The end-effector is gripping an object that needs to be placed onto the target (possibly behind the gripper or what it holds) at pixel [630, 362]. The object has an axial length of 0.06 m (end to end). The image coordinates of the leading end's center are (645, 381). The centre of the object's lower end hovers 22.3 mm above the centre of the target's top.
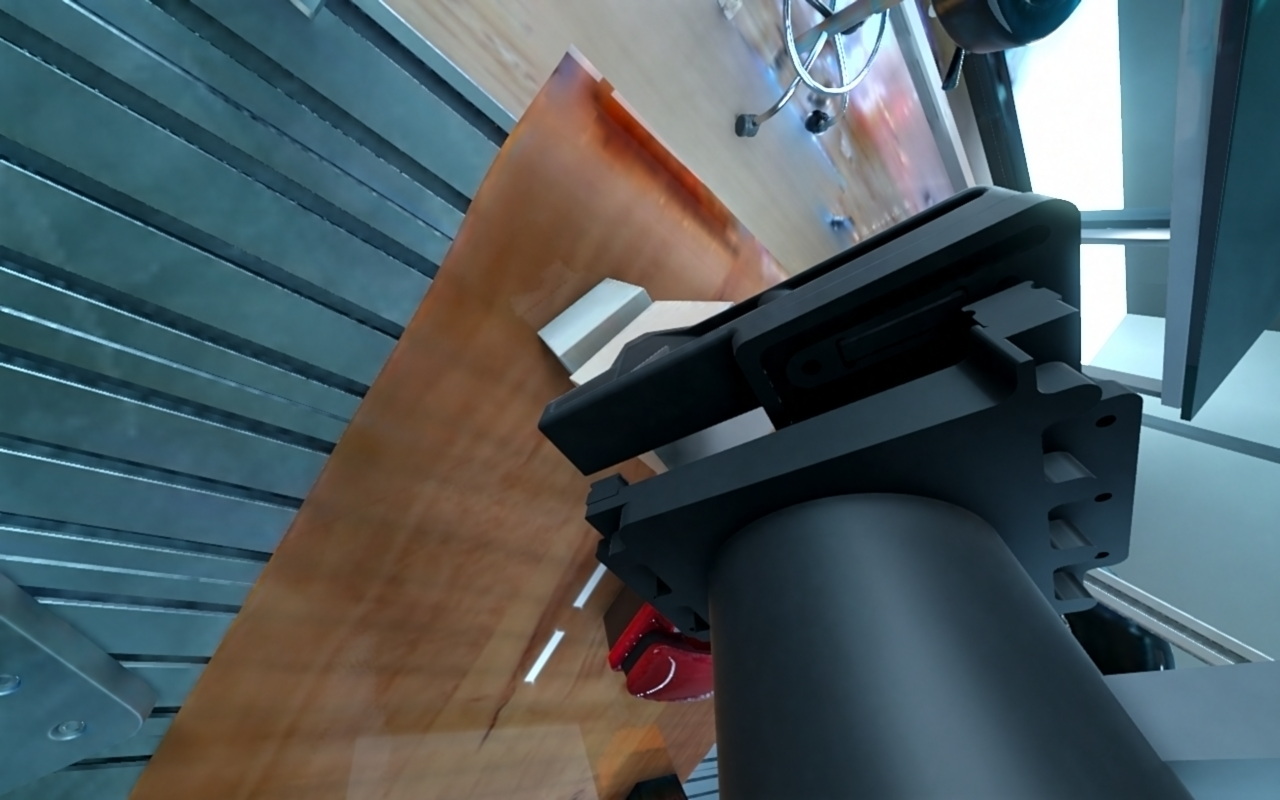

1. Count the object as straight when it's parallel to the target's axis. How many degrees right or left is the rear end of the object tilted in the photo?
1.9° right.

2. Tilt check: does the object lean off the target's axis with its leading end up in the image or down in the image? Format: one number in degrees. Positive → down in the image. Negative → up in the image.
+7.7

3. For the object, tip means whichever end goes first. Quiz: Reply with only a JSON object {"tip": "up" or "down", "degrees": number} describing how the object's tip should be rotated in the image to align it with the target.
{"tip": "up", "degrees": 7.7}

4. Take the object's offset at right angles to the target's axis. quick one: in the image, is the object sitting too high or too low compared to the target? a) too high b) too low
b

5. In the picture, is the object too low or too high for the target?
It's too low in the picture.

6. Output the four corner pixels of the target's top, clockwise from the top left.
(557, 356), (644, 287), (691, 367), (617, 429)

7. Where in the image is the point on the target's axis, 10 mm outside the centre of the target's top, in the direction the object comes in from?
(637, 367)

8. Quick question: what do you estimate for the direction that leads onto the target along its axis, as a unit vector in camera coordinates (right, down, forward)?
[-0.42, -0.36, 0.84]

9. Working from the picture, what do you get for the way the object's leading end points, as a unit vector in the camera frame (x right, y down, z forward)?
[-0.44, -0.23, 0.87]

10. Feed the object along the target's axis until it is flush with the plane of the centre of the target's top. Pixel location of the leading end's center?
(628, 369)
